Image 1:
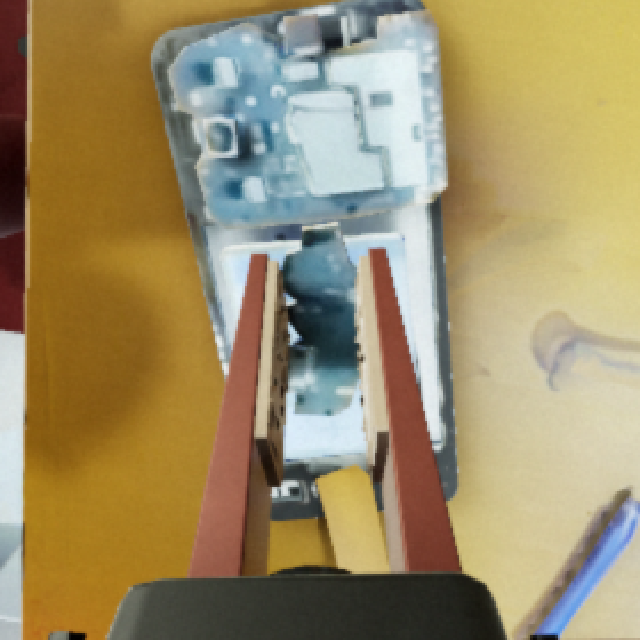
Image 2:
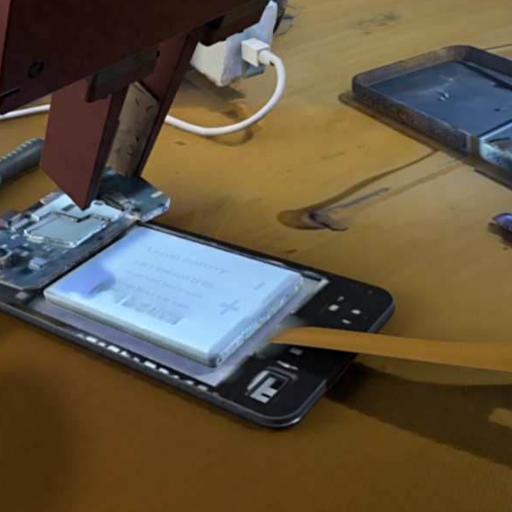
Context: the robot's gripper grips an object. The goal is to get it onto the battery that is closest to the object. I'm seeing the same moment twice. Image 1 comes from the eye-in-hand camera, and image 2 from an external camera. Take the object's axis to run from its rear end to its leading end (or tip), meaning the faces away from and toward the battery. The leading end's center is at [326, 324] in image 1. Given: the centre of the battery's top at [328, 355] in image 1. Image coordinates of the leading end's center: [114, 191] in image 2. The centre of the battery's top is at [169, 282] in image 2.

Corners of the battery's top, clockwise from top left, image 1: [217, 250], [404, 223], [424, 447], [265, 465]
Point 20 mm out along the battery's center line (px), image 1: [328, 388]
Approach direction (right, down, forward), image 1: [0.01, -0.33, 0.94]
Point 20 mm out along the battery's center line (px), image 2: [163, 233]
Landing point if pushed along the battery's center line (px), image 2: [125, 262]
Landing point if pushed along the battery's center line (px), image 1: [326, 286]

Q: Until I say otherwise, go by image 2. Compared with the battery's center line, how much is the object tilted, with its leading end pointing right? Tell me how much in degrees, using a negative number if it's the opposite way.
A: -1

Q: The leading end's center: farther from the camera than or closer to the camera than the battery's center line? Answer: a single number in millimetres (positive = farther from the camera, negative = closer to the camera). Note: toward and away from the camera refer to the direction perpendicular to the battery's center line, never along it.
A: +17.3

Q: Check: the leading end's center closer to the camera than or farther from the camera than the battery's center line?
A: Farther
